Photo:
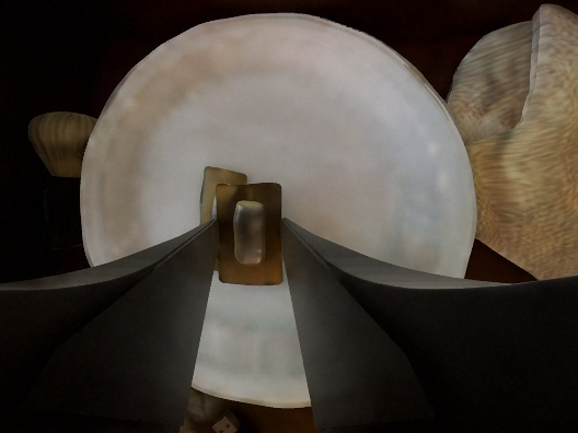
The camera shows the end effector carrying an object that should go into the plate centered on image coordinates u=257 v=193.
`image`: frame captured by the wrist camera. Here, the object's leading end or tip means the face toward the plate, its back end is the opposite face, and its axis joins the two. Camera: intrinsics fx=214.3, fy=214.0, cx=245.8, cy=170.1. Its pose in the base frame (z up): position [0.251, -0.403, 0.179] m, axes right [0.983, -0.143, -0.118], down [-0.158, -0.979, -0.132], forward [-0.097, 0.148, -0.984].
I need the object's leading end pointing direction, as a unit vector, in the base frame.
[-0.03, 0.31, -0.95]
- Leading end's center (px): [248, 235]
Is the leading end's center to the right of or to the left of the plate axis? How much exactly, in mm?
Left, 3.6 mm
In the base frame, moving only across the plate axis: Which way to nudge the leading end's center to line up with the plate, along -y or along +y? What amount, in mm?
+y, 22.4 mm
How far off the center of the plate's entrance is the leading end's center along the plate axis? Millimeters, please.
Can't tell exactly from nearly end-on: about 15 to 30 mm. A side view would settle it.
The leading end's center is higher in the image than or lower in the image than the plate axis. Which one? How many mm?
Lower, 23.2 mm
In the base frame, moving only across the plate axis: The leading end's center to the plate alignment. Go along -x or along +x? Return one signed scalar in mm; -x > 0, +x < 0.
-6.9
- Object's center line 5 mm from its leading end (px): [248, 239]
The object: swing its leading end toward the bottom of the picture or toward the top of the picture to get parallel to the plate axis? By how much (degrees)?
Unclear from this view: probably between 0 deg and 33 deg down. A closer look or another angle would help.
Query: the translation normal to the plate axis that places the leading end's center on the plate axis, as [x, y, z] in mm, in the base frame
[6.9, 22.4, 0.0]
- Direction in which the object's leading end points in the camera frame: [0.04, -0.17, 0.98]
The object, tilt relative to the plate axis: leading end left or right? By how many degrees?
Can't tell exactly from this view: somewhere between 14 deg left and 19 deg right. A closer look or another angle would help.
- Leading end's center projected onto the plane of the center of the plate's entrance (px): [252, 229]
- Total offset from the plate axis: 23.5 mm
